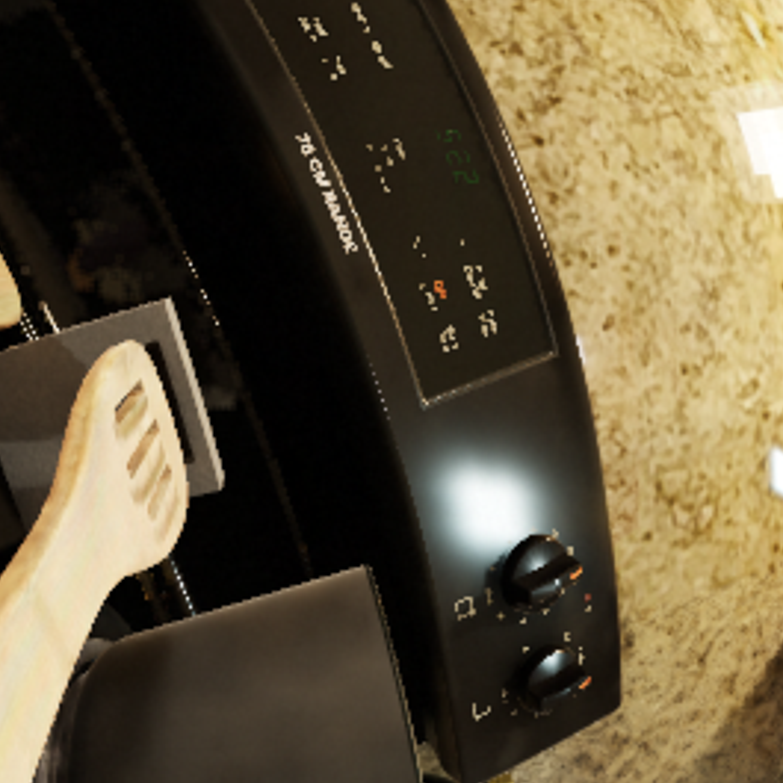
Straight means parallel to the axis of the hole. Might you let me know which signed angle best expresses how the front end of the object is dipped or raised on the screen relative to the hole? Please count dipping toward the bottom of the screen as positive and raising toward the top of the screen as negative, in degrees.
-4°
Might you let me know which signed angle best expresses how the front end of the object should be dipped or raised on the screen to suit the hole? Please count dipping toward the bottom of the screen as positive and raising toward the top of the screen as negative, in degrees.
+4°
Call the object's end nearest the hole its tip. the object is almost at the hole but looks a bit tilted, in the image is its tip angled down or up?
its tip is angled up.
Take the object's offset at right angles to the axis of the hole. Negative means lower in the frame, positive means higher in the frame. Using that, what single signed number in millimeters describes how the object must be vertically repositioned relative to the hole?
-2.4 mm
